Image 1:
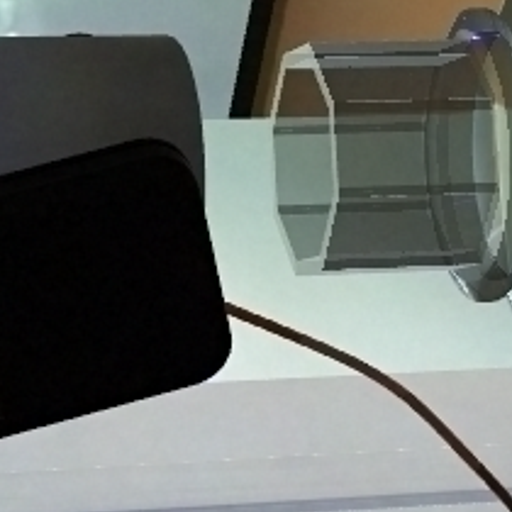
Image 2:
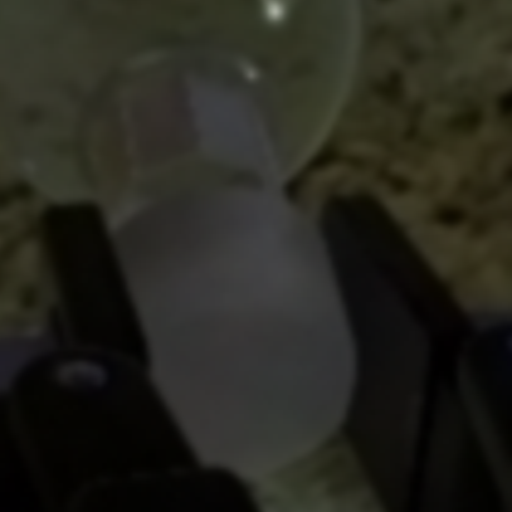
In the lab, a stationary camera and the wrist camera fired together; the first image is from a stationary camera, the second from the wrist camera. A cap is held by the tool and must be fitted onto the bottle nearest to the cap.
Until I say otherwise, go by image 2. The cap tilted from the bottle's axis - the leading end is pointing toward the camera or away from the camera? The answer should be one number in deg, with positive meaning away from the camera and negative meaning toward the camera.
-1

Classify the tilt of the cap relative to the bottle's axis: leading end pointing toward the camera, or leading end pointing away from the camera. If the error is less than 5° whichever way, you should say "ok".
ok

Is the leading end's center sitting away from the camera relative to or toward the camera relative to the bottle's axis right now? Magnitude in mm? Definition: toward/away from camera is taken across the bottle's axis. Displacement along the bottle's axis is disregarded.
2.0 mm toward

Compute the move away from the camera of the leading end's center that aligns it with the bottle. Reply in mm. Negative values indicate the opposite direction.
2.0

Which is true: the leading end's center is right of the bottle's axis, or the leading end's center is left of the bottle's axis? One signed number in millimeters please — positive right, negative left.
-0.3
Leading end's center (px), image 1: (169, 186)
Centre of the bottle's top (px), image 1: (301, 160)
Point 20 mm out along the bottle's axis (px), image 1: (93, 166)
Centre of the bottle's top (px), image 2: (199, 224)
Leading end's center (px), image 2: (208, 282)
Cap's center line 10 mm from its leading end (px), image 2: (221, 344)
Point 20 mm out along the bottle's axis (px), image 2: (221, 337)
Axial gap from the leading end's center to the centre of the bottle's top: 12.9 mm
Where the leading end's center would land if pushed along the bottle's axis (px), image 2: (194, 212)
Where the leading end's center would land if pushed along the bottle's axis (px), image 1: (302, 182)

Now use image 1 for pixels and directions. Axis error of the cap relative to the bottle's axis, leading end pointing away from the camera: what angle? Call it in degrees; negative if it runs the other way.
-1
